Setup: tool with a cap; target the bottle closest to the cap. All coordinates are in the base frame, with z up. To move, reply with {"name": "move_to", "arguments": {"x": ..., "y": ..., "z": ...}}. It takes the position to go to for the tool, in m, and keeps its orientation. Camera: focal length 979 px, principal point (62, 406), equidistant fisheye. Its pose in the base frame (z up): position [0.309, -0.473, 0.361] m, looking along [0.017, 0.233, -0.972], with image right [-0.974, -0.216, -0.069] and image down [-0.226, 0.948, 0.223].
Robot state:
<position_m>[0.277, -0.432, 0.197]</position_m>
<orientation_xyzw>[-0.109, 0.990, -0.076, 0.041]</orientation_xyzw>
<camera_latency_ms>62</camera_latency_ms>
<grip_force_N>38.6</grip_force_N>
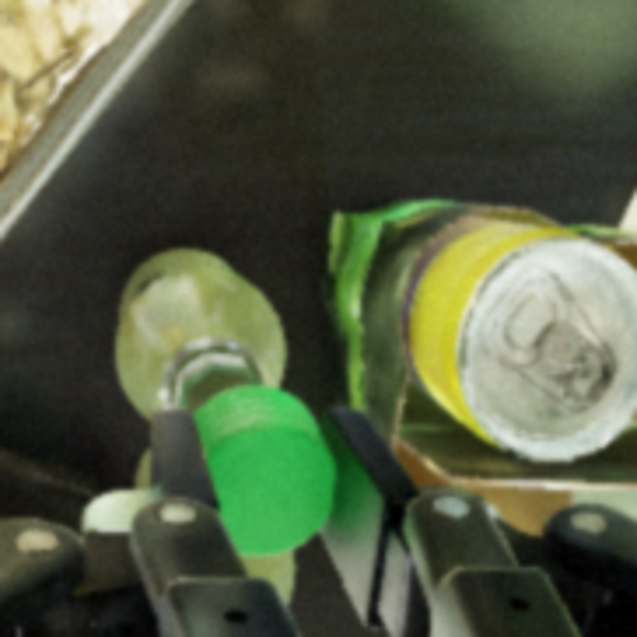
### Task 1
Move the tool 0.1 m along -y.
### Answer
{"name": "move_to", "arguments": {"x": 0.277, "y": -0.532, "z": 0.197}}

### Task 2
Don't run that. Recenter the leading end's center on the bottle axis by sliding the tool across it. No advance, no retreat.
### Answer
{"name": "move_to", "arguments": {"x": 0.278, "y": -0.431, "z": 0.197}}
